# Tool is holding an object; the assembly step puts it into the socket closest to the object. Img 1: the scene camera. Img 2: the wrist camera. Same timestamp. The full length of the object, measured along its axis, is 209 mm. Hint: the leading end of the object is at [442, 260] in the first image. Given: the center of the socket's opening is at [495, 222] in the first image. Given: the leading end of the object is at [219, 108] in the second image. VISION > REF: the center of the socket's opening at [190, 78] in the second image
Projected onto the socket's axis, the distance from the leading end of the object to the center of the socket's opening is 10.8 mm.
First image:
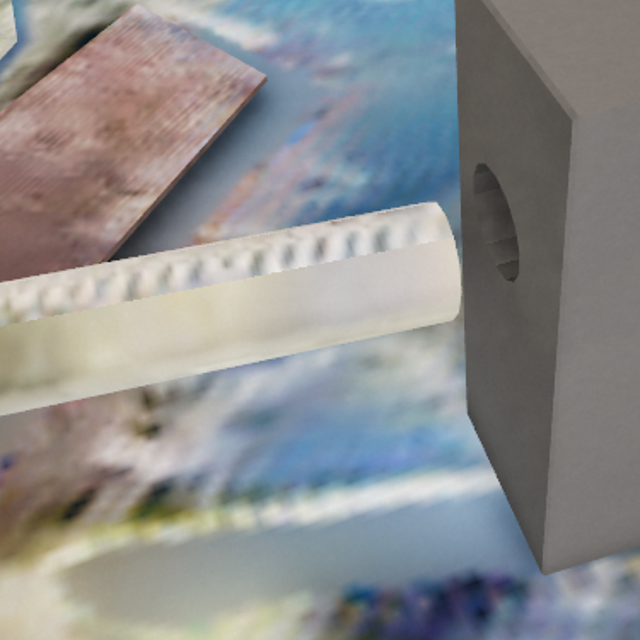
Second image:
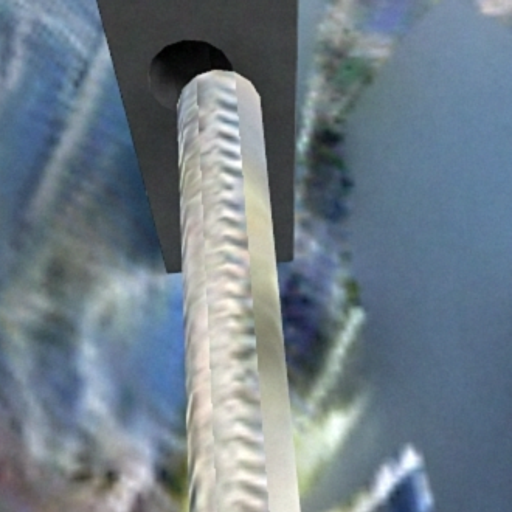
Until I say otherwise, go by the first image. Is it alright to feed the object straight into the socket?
No. Swing the object's rear end 4 degrees toward the bottom of the picture and 5 degrees away from the viewer, pivoting on its leading end. Move the object 3.4 mm toward the top of the picture and 5.2 mm away from the viewer. Then slide it straight in.
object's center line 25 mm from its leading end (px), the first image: [280, 292]
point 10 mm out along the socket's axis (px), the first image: [434, 239]
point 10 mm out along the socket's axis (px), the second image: [192, 114]
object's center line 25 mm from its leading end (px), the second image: [224, 195]
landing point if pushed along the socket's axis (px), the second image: [216, 69]
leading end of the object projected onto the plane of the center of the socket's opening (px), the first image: [510, 241]
